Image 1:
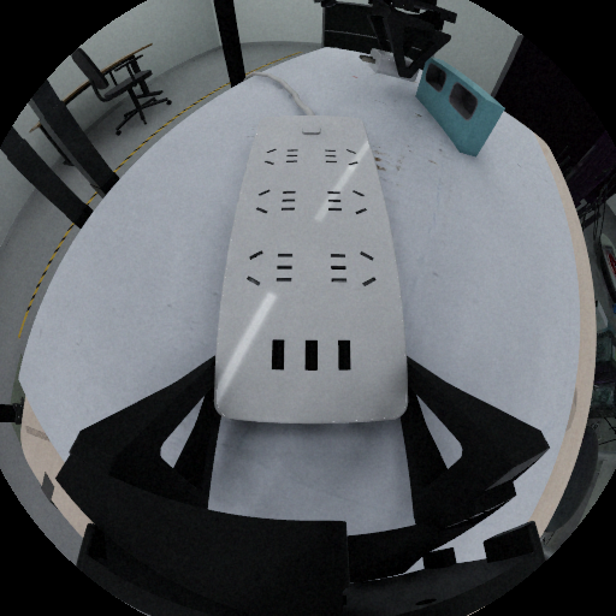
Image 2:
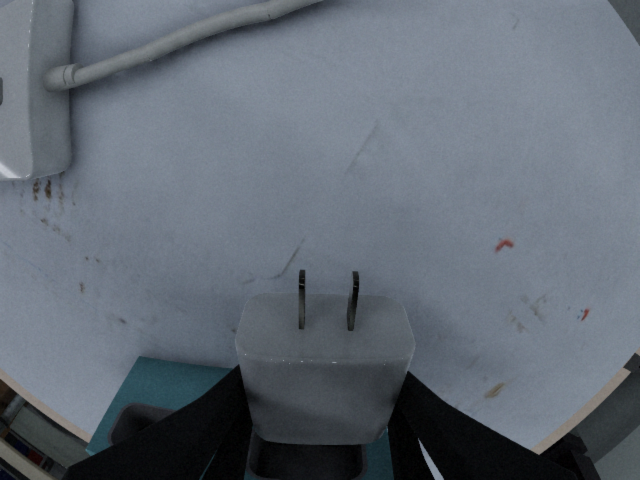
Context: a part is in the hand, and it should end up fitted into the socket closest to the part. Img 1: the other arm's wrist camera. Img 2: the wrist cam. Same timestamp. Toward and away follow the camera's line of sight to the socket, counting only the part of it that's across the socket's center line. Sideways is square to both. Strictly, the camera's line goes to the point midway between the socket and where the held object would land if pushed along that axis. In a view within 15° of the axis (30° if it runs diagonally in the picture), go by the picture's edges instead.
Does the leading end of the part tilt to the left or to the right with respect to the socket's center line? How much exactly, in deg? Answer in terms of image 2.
Left, 1°
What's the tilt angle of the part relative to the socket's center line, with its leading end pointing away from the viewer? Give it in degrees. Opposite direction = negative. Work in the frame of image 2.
4
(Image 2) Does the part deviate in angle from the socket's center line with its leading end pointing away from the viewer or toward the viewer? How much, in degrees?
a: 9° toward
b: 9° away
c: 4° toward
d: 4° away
d
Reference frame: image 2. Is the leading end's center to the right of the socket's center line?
Yes
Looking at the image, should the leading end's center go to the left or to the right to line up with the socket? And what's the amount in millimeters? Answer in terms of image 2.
Left, 5 mm
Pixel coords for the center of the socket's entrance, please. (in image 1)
(435, 76)
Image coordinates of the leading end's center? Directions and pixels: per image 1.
(411, 69)
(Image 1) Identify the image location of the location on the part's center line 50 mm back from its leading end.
(372, 59)
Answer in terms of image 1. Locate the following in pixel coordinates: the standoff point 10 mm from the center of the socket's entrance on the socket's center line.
(428, 74)
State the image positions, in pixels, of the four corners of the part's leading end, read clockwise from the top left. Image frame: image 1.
(408, 56), (421, 66), (414, 84), (402, 73)
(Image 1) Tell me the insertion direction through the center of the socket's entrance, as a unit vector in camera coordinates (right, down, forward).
[1.00, -0.05, 0.01]
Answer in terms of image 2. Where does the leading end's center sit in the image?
(319, 415)
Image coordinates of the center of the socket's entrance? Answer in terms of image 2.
(306, 452)
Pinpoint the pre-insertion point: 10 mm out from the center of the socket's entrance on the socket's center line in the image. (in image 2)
(305, 441)
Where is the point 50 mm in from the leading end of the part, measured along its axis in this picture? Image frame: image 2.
(326, 318)
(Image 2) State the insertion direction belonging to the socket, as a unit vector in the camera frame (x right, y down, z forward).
[-0.01, 0.92, 0.40]
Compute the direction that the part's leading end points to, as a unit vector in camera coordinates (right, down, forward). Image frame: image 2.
[-0.04, 0.88, 0.46]
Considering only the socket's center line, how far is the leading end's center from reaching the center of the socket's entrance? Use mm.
31 mm
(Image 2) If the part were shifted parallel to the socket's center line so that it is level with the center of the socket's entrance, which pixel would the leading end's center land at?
(318, 452)
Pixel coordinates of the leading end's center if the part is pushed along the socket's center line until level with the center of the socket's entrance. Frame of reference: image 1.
(433, 75)
